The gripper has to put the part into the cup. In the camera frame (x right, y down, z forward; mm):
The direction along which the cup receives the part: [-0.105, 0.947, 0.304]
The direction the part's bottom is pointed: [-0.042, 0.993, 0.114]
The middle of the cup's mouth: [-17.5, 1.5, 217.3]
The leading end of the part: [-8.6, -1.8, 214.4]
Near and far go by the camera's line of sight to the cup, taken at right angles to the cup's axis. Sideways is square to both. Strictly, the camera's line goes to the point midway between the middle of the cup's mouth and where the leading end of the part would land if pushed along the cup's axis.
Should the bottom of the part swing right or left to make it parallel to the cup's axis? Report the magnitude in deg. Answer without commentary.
Left, 3°
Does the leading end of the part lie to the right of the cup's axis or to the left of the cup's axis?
Right
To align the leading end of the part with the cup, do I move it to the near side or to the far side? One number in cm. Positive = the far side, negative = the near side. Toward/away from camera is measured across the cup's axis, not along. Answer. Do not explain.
0.20
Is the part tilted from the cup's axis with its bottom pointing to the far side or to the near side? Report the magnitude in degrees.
Near side, 11°
